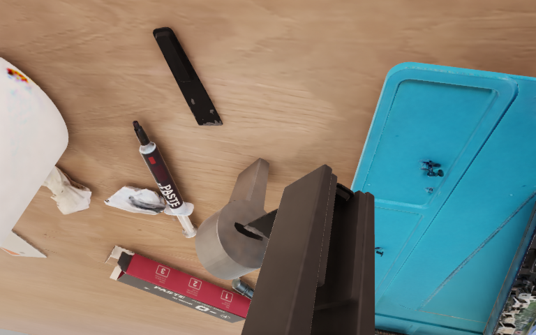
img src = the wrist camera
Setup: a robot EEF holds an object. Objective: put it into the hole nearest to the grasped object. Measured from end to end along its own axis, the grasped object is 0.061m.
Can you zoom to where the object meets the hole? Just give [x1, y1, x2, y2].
[170, 190, 280, 300]
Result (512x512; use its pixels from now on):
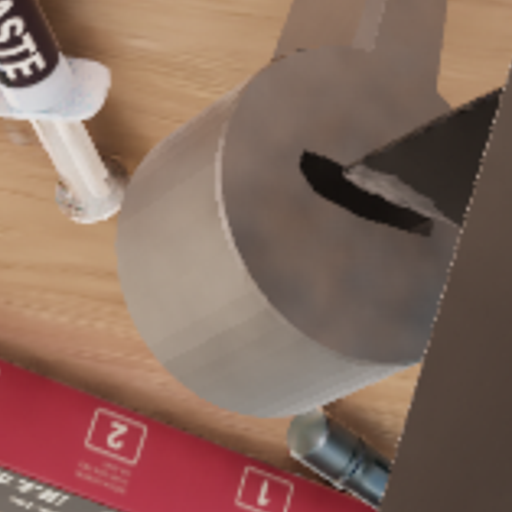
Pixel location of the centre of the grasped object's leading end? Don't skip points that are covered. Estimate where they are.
(398, 202)
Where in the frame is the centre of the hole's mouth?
(366, 198)
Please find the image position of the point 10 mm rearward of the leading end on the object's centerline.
(453, 176)
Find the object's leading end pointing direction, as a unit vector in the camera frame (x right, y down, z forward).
[-0.56, 0.38, 0.74]
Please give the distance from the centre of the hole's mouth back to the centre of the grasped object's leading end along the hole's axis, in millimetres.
17.2
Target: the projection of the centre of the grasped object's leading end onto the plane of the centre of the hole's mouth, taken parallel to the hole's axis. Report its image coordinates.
(310, 251)
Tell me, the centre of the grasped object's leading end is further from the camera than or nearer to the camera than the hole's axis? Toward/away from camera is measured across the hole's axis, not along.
Nearer
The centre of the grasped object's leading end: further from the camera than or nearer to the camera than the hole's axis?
Nearer
